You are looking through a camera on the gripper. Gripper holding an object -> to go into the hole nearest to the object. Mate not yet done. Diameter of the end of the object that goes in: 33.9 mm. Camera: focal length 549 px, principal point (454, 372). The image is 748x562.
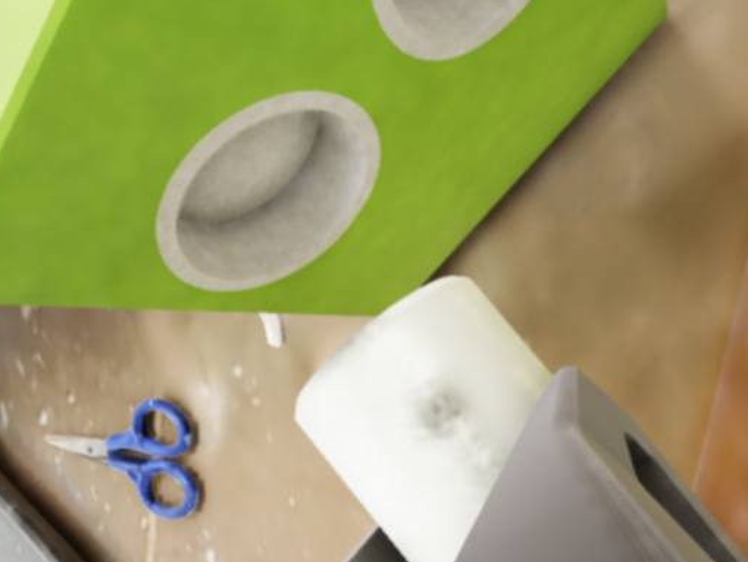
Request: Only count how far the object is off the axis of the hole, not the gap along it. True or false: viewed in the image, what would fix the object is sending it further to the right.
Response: True

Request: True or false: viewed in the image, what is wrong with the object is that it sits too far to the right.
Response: False

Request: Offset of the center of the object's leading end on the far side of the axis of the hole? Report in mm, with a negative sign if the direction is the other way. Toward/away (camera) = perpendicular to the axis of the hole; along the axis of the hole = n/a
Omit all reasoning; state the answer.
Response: 0

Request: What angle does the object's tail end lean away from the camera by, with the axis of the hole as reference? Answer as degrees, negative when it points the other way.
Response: +8

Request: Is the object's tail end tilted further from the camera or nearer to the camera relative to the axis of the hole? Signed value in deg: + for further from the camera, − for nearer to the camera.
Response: +8
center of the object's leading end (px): (380, 344)
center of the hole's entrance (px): (280, 204)
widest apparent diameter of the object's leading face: 223 px
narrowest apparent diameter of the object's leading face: 44 px
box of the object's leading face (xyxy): [288, 269, 464, 413]
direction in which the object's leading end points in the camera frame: [-0.64, -0.77, 0.07]
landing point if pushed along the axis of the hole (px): (273, 211)
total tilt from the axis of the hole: 8 degrees
